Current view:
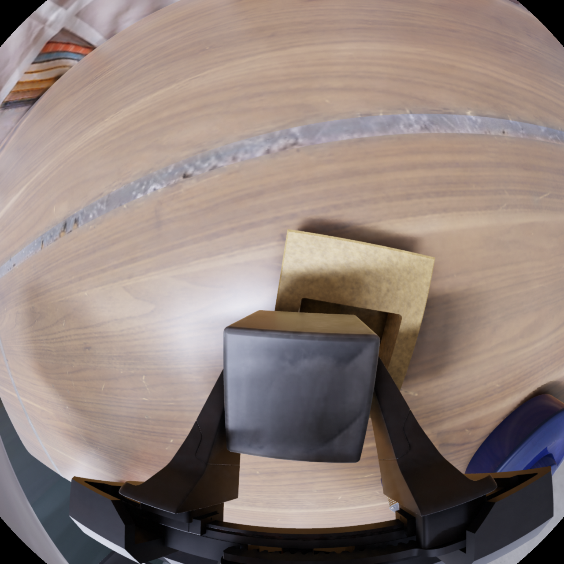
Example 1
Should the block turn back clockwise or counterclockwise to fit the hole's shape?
clockwise
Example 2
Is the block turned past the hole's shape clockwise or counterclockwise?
counterclockwise
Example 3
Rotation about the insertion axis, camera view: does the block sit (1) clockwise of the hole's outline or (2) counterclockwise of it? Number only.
2
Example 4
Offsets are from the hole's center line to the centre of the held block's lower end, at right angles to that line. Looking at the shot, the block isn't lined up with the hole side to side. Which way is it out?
Left
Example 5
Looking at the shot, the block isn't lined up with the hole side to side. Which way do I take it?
Right
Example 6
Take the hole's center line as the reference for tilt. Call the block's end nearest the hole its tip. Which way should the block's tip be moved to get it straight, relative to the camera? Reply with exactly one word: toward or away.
toward
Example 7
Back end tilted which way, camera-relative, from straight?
Toward the camera.
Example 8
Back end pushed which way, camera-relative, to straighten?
Away from the camera.
